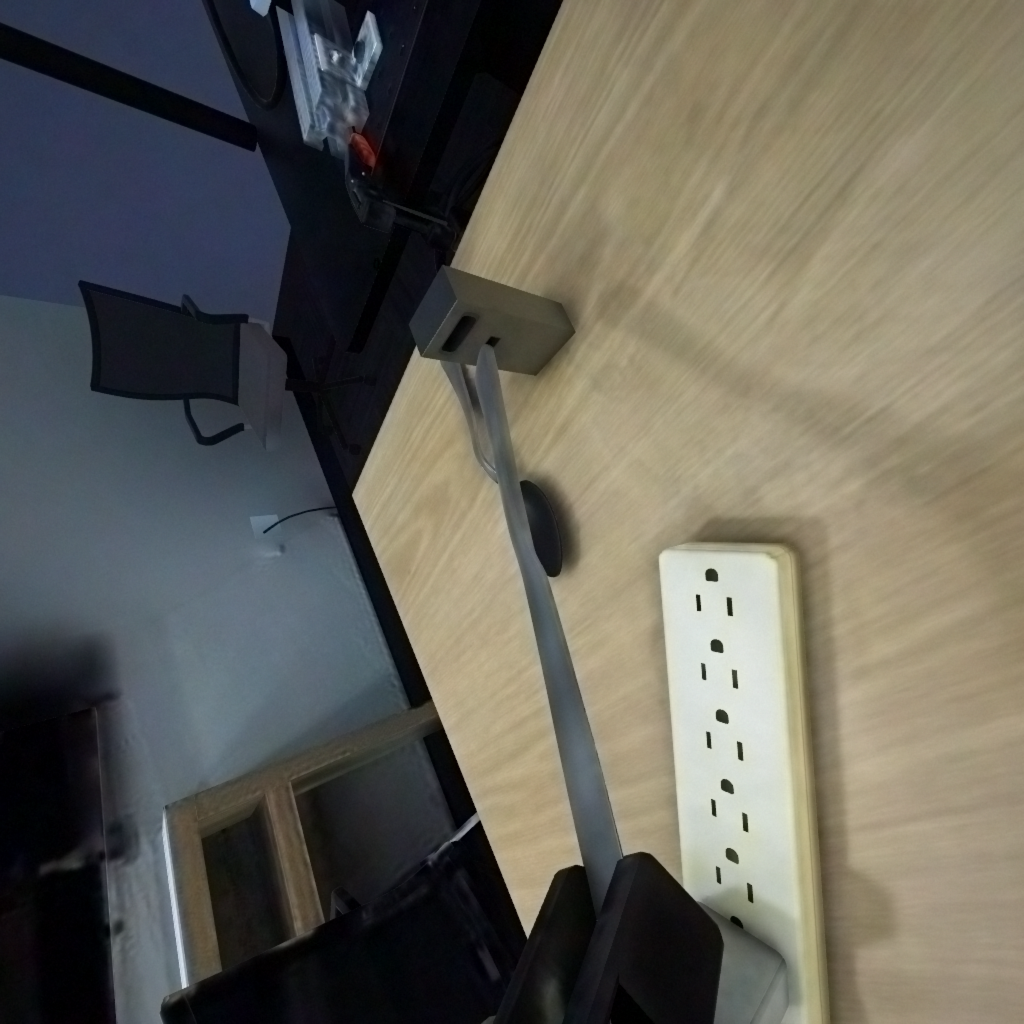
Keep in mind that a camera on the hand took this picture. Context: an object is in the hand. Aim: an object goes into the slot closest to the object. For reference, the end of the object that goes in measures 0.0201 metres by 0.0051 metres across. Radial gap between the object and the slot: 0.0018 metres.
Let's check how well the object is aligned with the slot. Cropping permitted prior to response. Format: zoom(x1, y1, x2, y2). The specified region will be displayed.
zoom(410, 250, 630, 470)
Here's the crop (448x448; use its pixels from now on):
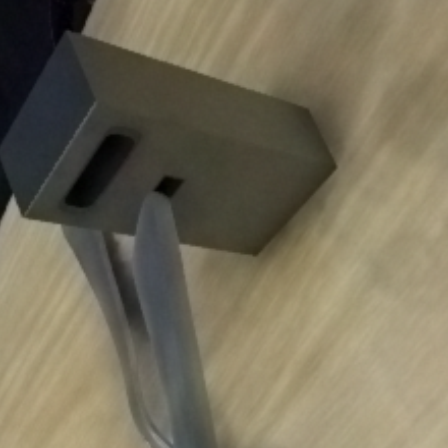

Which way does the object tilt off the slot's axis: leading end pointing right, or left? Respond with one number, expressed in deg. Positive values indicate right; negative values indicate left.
7

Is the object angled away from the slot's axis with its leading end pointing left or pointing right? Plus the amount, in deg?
7° right
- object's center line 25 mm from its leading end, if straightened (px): [183, 302]
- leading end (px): [145, 214]

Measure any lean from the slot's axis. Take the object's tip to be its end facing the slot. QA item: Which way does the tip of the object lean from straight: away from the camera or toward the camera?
The tip leans 22° away from the camera.

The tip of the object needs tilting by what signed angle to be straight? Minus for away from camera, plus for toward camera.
+22°
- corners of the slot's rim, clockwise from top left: [109, 131], [139, 139], [90, 209], [61, 204]
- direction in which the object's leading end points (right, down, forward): [-0.16, -0.77, 0.62]
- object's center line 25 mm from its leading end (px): [159, 279]
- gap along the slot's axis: 17.0 mm
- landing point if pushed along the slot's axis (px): [121, 157]
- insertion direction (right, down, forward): [-0.36, -0.89, 0.29]

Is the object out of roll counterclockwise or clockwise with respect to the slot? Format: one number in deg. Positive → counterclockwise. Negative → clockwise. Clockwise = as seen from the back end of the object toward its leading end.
16

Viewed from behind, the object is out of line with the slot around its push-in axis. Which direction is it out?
Counterclockwise
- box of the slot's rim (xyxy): [61, 131, 139, 209]

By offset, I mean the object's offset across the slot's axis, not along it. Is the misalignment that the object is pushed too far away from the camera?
No

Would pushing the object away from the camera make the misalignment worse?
No
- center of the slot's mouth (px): [99, 172]
